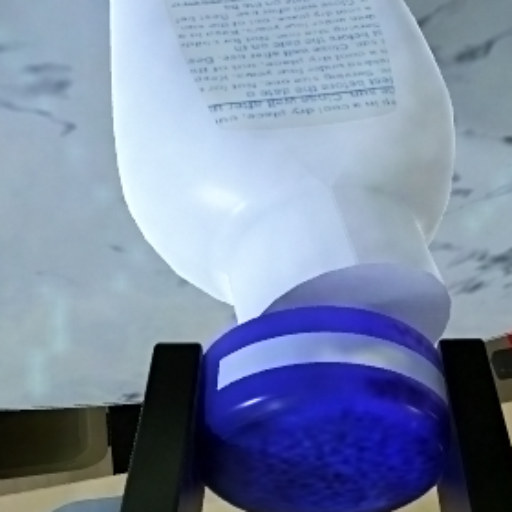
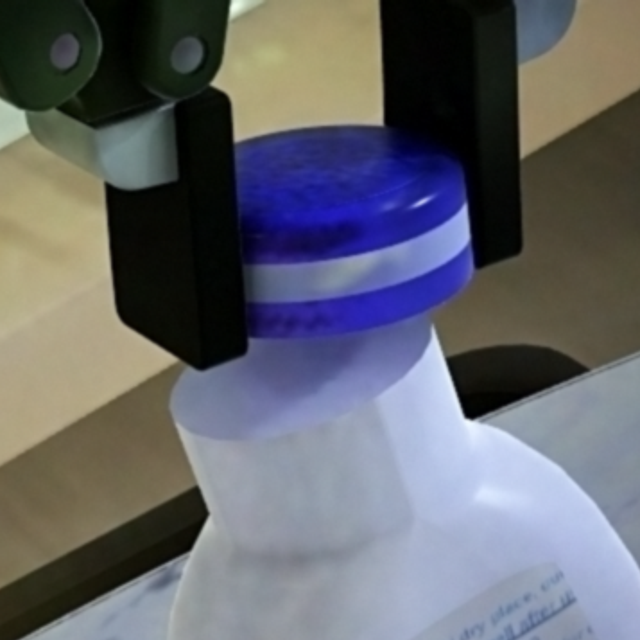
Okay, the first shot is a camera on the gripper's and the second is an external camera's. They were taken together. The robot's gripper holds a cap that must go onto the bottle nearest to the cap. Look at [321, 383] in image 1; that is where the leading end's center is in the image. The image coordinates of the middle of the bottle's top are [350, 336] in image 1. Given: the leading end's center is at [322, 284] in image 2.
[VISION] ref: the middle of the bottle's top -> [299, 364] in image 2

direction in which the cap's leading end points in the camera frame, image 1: [-0.04, -0.74, 0.67]
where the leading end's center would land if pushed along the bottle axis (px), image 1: [310, 343]

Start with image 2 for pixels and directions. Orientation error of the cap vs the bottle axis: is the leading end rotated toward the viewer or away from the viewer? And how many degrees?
toward, 5 degrees

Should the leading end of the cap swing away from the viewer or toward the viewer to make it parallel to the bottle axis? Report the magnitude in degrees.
away, 5 degrees
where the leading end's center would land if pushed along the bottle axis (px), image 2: [341, 337]
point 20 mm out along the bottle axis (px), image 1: [384, 436]

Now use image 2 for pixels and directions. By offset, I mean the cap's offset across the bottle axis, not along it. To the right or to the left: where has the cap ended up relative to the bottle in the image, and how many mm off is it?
To the right, 6.4 mm

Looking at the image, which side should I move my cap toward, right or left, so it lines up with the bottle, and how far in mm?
Left, 6.4 mm

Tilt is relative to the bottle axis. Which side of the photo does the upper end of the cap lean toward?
The right.

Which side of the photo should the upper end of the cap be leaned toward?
The left.

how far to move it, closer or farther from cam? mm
closer, 3.1 mm

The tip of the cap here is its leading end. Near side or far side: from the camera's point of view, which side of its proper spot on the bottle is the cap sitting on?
Far side
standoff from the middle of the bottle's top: 0.82 cm
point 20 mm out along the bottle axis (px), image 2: [251, 233]
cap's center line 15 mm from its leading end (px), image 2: [309, 176]
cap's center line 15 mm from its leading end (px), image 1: [323, 465]

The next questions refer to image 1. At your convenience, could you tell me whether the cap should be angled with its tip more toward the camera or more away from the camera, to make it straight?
Toward

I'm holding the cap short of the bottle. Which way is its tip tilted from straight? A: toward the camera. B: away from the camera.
B

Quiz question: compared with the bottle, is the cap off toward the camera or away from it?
Toward it

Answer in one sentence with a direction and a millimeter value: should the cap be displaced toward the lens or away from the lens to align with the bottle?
It should be displaced 1.5 mm away from the lens.

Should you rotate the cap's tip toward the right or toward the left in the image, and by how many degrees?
Toward the left, 12°

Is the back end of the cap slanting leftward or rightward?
It slants leftward.
